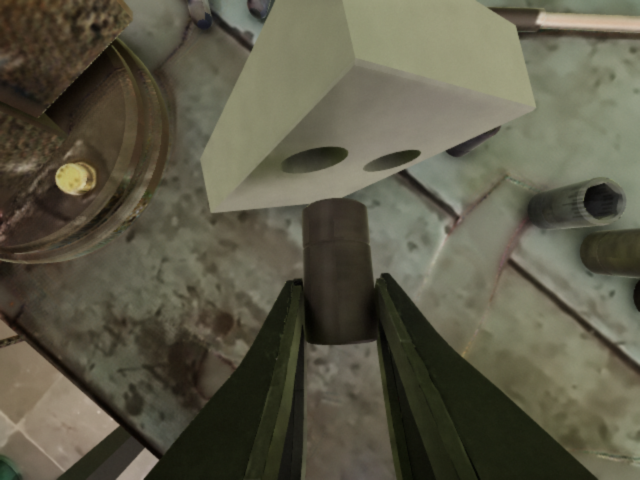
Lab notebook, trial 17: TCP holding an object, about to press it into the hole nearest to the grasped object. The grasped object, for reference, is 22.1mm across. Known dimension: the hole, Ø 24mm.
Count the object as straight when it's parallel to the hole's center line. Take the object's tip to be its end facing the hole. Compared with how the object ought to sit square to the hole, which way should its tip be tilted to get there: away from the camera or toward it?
Toward it
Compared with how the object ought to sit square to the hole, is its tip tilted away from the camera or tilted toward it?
Away from the camera
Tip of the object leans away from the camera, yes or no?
Yes
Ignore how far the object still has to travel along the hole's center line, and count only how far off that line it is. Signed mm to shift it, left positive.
3 mm
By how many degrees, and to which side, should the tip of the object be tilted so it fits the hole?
9° to the left
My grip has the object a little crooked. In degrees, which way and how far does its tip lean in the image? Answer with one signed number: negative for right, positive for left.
-9°
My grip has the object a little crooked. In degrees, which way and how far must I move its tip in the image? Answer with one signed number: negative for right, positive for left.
9°
